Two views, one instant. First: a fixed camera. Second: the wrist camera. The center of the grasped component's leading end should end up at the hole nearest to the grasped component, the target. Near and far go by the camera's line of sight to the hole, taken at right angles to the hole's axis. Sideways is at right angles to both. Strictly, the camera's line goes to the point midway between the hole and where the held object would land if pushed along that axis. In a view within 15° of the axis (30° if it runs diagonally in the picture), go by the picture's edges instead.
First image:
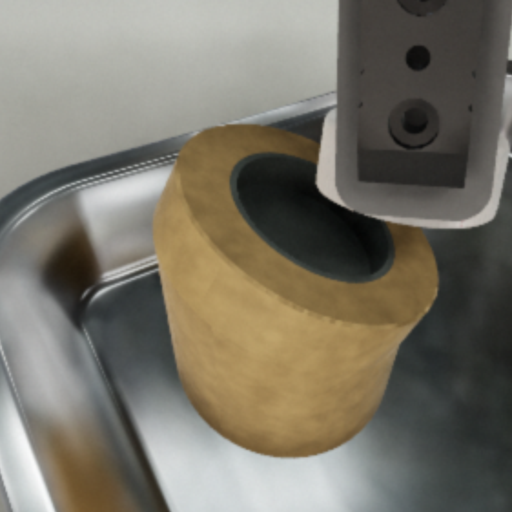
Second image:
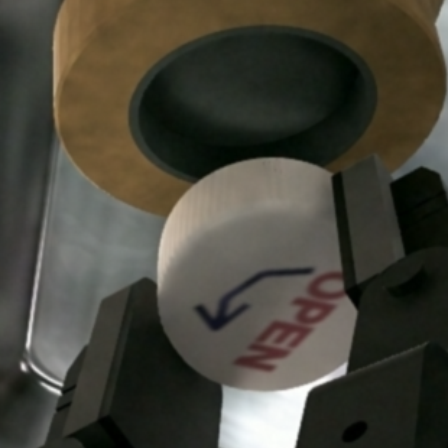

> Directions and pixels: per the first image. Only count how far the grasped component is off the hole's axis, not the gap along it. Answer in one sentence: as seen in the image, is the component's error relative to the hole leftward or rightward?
Its error is rightward.
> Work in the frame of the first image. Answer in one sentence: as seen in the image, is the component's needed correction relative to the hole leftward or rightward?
Its needed correction is leftward.
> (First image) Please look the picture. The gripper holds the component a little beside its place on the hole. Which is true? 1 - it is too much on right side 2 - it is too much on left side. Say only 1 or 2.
1
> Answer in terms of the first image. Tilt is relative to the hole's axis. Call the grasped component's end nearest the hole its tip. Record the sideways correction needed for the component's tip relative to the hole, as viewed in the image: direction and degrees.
Left, 24°
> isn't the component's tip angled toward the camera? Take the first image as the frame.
yes
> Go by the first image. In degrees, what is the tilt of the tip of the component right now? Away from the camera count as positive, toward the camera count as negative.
-8°
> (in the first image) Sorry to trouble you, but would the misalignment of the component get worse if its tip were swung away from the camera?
No
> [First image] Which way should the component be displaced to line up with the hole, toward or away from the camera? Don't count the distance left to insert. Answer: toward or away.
away
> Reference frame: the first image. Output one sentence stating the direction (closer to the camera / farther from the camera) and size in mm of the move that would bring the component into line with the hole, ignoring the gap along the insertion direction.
Move it 4.8 mm farther from the camera.
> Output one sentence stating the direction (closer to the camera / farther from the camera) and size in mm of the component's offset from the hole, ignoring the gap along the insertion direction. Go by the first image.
The component is 4.8 mm closer to the camera.
